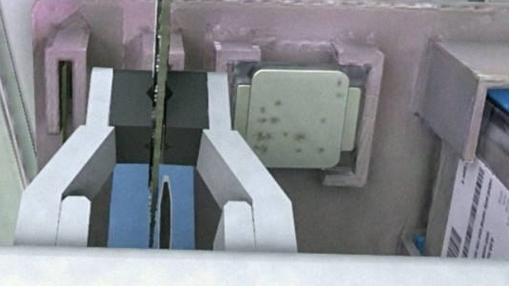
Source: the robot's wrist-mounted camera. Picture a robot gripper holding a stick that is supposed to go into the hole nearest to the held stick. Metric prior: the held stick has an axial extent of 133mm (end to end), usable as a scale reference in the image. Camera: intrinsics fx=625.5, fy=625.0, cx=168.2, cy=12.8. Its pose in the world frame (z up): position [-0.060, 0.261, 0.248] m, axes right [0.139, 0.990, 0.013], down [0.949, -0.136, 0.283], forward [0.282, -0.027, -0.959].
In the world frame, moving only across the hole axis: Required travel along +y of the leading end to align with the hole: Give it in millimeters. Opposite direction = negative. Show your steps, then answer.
Move right ≈ 4.9 mm, along [0.19, 0.98, 0.03]
Move farther from the camera ≈ 4.6 mm, along [-0.52, 0.13, -0.84]
y: 4.9 × 0.98 + 4.6 × 0.13 = 5.4 mm
=> 5.4
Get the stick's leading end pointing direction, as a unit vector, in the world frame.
[0.82, -0.15, -0.55]
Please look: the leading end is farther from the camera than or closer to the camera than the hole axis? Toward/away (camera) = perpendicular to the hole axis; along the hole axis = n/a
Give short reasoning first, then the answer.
Leading end at [152, 200], hole at [165, 221]
Gap along the axis ≈ 27.0 mm
Pushed straight in, it lands at [151, 233]
Its miss has a component of 12.4 px closer to the camera
Scale that way ≈ 2.7 px/mm
Offset = 12.4 / 2.7 = 4.6 mm
=> Closer
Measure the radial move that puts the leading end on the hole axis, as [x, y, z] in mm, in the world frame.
[-1.5, 5.4, -3.7]
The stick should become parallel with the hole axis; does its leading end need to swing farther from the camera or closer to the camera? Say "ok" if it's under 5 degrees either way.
ok
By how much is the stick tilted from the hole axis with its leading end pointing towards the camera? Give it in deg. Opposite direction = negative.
-1
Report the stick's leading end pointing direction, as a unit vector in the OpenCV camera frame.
[-0.05, 0.64, 0.76]
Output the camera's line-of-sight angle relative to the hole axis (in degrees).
23 degrees
